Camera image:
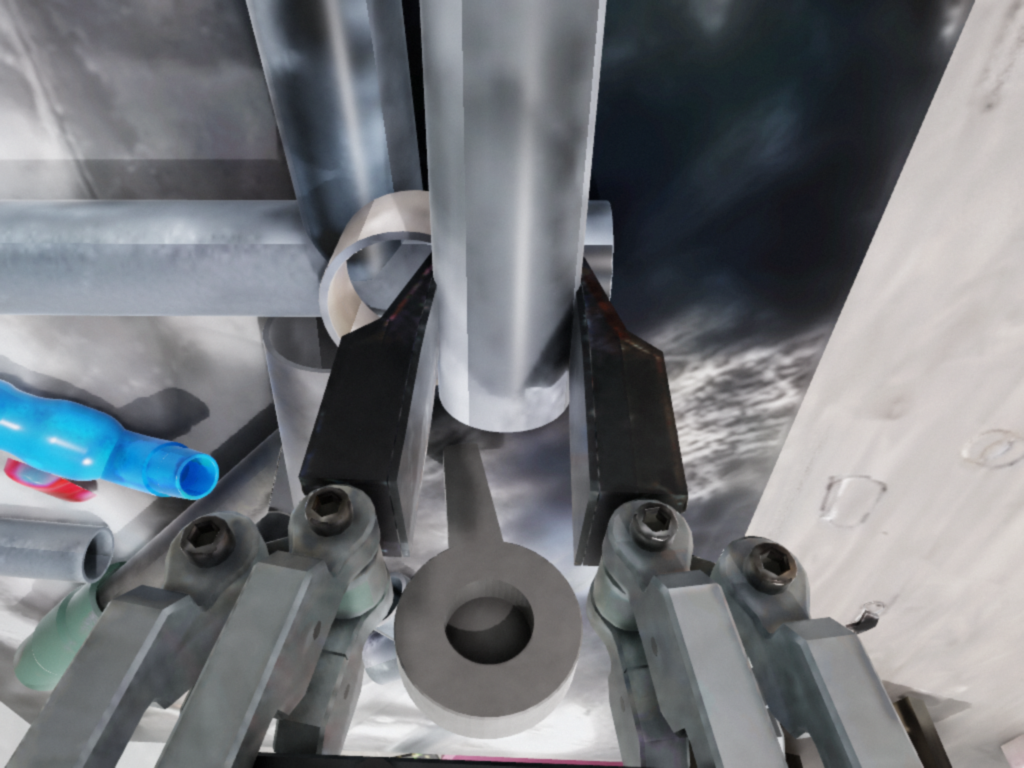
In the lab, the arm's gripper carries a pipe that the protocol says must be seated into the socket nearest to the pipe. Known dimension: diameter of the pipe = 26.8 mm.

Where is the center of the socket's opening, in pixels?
[489, 619]
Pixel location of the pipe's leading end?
[504, 392]
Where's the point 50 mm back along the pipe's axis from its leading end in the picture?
[510, 138]
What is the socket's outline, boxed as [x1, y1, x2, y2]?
[443, 579, 533, 664]
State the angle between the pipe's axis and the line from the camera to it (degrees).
55.0 deg
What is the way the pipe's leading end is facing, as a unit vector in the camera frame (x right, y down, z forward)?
[-0.02, 0.83, 0.56]
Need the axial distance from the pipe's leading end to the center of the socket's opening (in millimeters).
98 mm
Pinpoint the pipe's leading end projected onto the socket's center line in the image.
[503, 386]
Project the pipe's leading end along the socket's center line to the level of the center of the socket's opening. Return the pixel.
[489, 625]
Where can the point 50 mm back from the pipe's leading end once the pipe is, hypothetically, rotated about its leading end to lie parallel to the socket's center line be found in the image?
[520, 153]
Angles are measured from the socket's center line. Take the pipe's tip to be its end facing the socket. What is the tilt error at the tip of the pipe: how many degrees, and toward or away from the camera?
7.9° toward the camera
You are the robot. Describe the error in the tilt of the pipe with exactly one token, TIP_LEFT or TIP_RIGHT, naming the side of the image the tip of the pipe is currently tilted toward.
TIP_RIGHT
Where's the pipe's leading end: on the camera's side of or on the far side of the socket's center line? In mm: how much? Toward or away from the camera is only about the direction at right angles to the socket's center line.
camera's side, 2 mm
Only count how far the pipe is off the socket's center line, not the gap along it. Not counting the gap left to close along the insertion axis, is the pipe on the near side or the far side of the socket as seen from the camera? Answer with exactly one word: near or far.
near
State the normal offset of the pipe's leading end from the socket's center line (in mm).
2 mm
